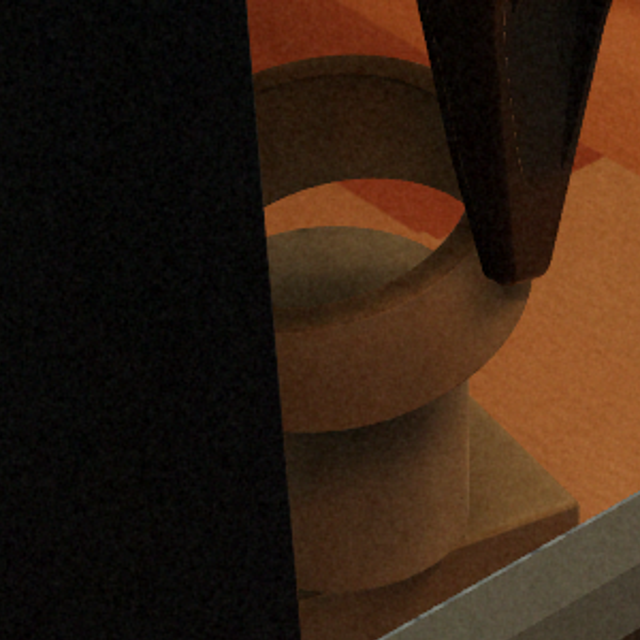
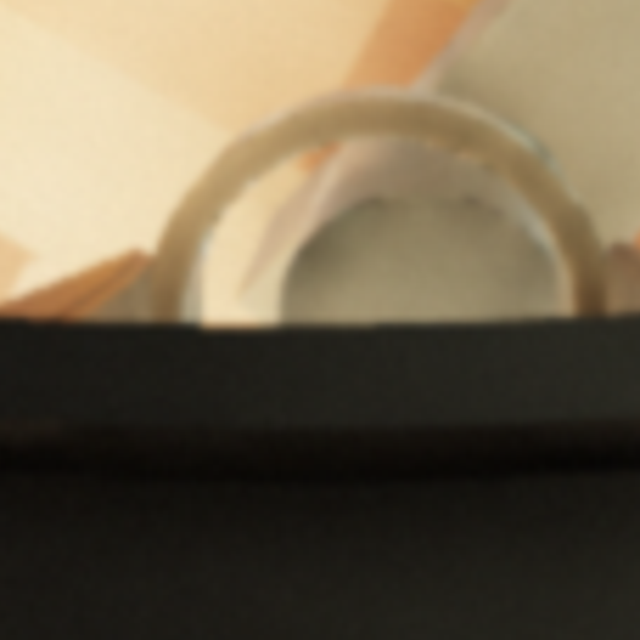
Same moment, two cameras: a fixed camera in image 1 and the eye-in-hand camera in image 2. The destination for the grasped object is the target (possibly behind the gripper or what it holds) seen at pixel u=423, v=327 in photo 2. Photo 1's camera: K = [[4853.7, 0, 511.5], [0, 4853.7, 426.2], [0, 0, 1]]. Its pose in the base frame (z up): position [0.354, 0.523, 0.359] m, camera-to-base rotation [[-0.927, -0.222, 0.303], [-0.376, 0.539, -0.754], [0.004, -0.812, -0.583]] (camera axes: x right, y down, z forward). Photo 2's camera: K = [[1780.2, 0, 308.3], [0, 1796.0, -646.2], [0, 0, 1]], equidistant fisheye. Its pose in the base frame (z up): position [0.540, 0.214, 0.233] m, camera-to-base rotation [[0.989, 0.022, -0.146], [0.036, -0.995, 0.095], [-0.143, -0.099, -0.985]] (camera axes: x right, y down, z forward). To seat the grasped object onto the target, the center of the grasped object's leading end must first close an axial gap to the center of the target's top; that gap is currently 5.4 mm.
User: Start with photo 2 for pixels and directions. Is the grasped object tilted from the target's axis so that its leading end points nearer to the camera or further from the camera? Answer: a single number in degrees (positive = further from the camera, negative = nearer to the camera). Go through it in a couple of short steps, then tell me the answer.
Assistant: Leading end at [379, 295]
10 mm back along its center line: [379, 315]
If it were straight, that would be at [367, 340]
The difference has a component of 25.3 px nearer to the camera
At about 9.93 px/mm, that's 25.3 / 9.93 = 2.5 mm
Its tail end leans asin(2.5 / 10) = 14° that way, so its leading end points further from the camera
Answer: 14
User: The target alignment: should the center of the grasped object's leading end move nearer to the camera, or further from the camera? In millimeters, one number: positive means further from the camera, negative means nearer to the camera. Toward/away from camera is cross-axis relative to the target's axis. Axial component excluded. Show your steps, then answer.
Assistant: Photo 2: leading end at [379, 295], target at [423, 327]
Photo 1: leading end at [343, 291], target at [331, 298]
Let g be the gap along the axis, d the offset away from photo 2's camera, and s the offset to the right in photo 2
s ≈ -4.7 mm
In photo 2 it looks -2.2 mm out along the axis: 0.43 g + 0.9 d + 0.03 s = -2.2
In photo 1 it looks 0.7 mm out along the axis: 0.83 g + 0.47 d + 0.31 s = 0.7
Solving: g = 5.3 mm, d = -4.8 mm
Answer: 4.8
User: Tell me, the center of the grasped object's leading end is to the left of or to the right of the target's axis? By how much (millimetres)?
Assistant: Left, 4.7 mm
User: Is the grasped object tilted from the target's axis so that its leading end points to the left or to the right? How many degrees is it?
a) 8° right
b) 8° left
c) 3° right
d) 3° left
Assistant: d
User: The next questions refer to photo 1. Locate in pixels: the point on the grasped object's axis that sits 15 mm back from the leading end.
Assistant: [314, 189]
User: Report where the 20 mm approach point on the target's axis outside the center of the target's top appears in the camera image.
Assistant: [328, 138]
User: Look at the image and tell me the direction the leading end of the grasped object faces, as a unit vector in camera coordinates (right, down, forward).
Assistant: [0.17, 0.67, 0.72]
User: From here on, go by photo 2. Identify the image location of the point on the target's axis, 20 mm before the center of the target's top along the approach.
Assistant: [403, 421]
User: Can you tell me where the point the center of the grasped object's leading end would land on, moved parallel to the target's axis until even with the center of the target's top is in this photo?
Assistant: [385, 272]
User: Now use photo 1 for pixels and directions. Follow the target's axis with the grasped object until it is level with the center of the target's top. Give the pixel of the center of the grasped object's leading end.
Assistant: [344, 334]
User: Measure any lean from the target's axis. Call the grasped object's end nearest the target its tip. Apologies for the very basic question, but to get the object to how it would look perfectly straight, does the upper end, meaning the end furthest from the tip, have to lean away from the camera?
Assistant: Yes
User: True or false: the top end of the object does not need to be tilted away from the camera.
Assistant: False
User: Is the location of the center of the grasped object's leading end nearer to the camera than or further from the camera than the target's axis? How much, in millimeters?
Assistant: Nearer, 6.7 mm
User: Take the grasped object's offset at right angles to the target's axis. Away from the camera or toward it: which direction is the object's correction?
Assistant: Away from the camera.
